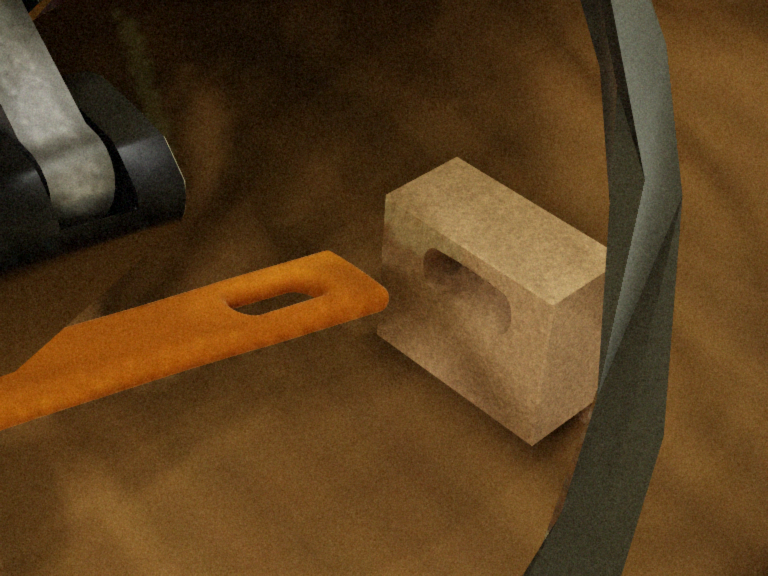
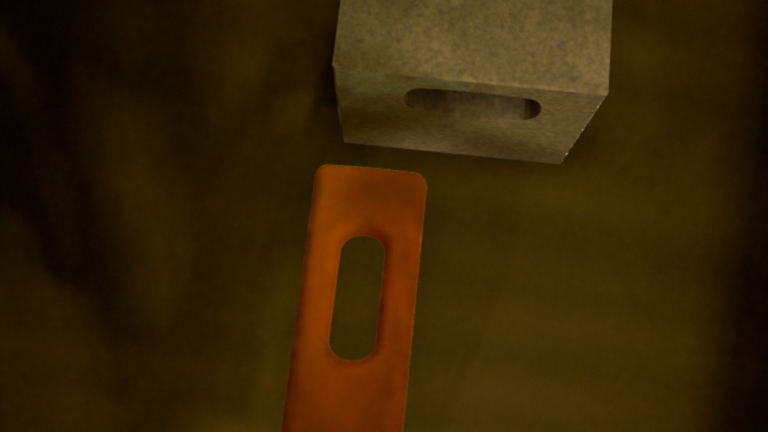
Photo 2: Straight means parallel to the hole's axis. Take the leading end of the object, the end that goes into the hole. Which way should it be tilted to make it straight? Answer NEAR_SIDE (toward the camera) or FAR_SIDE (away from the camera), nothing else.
NEAR_SIDE

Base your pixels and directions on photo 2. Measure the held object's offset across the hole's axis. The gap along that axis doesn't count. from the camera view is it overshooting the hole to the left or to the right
to the left

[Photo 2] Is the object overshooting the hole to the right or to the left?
left

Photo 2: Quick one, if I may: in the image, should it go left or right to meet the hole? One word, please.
right

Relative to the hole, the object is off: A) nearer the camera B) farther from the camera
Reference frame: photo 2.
A

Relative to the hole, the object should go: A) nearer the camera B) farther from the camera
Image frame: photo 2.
B

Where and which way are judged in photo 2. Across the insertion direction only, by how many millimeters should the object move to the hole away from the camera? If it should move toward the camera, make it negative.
+1 mm
